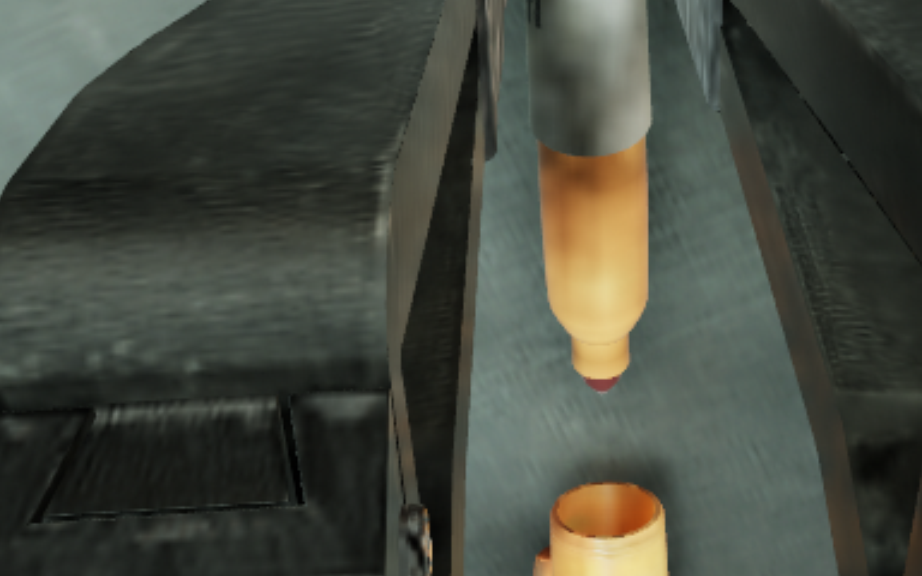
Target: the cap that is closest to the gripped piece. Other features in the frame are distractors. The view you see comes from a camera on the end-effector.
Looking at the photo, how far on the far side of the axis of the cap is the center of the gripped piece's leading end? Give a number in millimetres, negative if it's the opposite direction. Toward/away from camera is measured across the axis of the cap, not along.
-0.2
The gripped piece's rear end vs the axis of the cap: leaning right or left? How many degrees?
right, 0.3 degrees
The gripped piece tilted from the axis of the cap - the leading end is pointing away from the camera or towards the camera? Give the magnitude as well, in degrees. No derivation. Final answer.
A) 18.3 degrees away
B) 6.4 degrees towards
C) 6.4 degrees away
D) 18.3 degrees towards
A
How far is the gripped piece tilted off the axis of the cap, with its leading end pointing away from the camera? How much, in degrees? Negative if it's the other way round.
+18.3
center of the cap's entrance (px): (606, 509)
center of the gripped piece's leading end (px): (602, 391)
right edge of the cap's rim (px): (655, 507)
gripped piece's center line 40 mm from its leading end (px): (589, 96)
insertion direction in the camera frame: [0.05, 0.99, 0.15]
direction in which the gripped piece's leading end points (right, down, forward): [0.05, 0.89, 0.46]
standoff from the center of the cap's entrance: 14.5 mm
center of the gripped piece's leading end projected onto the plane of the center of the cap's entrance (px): (608, 510)
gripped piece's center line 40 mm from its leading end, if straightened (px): (585, 47)
